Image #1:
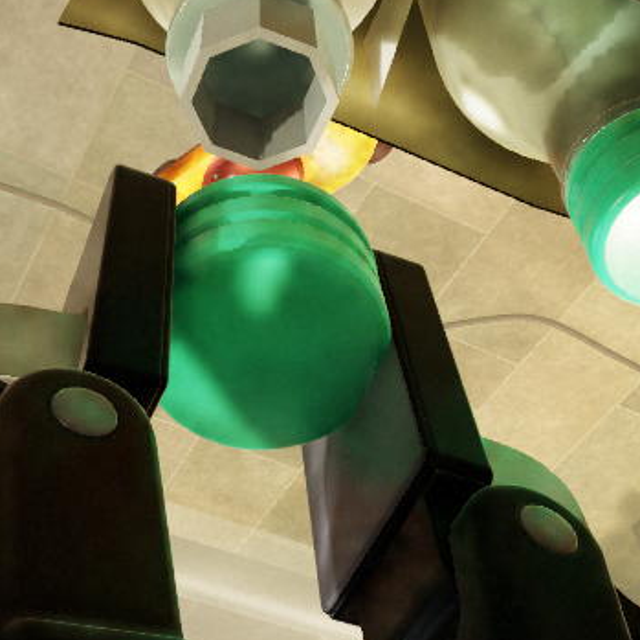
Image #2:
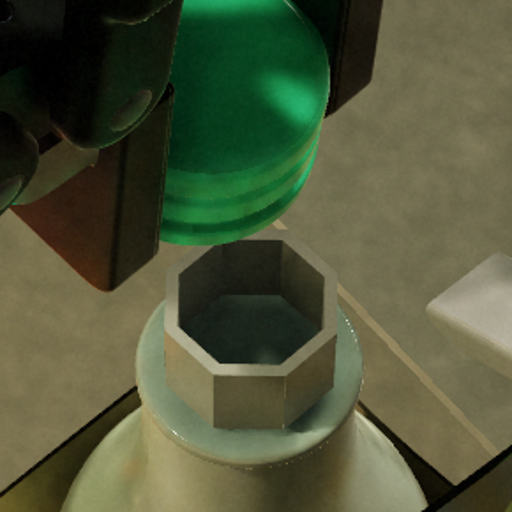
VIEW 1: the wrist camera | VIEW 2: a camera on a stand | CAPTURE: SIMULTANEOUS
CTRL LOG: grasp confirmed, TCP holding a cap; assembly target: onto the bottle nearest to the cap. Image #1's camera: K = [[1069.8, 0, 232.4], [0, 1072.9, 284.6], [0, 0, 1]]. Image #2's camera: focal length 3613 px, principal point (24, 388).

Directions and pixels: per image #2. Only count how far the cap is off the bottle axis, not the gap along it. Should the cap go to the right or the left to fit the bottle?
It should go to the right.
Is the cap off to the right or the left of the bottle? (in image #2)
It's off to the left.
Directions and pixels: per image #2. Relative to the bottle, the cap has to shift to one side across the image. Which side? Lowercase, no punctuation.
right
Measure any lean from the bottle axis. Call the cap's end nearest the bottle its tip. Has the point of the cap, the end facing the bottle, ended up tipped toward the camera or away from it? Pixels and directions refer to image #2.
Away from it
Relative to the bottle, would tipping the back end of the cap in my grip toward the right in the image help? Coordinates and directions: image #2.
No
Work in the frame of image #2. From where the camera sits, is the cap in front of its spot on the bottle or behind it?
behind
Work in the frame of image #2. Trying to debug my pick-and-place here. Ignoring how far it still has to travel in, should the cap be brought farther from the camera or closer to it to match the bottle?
Closer
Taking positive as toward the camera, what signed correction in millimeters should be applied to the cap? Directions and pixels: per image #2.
+2.8 mm
